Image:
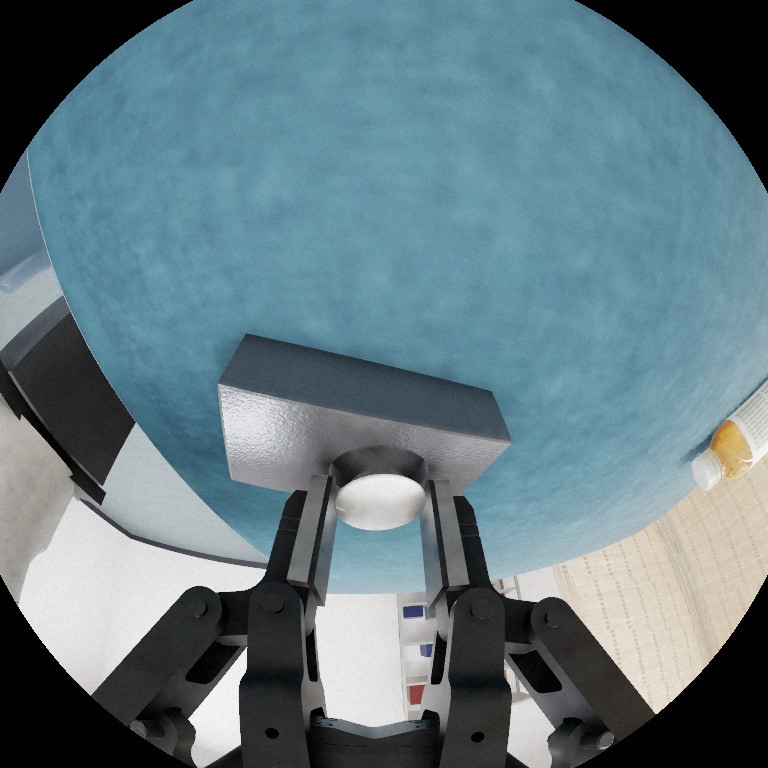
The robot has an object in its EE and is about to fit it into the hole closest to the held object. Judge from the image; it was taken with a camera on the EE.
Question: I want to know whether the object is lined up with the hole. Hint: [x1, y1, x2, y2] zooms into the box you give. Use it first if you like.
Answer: [270, 370, 480, 580]
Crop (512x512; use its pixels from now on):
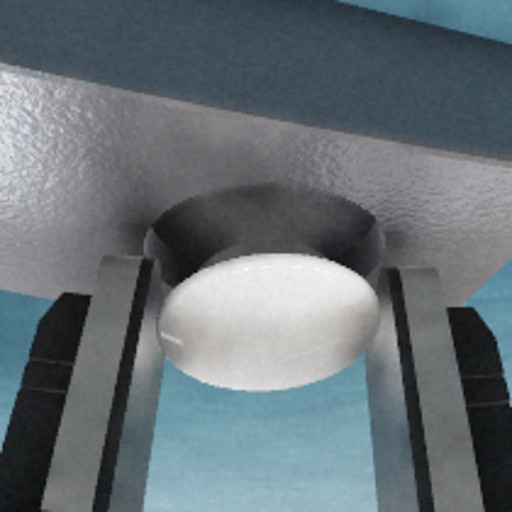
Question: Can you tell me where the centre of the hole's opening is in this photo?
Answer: (264, 255)
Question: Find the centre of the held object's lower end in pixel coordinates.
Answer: (265, 287)
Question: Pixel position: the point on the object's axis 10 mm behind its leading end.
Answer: (271, 348)
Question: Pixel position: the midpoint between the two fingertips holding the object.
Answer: (266, 341)
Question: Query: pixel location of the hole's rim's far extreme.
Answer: (266, 308)
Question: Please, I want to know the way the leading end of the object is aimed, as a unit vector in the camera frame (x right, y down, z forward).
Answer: [-0.09, -0.51, 0.86]
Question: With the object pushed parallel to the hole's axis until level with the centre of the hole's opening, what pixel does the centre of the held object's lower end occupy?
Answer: (264, 257)
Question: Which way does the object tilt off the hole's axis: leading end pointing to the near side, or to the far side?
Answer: Far side
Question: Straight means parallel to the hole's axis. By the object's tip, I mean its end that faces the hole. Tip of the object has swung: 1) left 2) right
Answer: 1
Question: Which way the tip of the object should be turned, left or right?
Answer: It should be turned to the right.
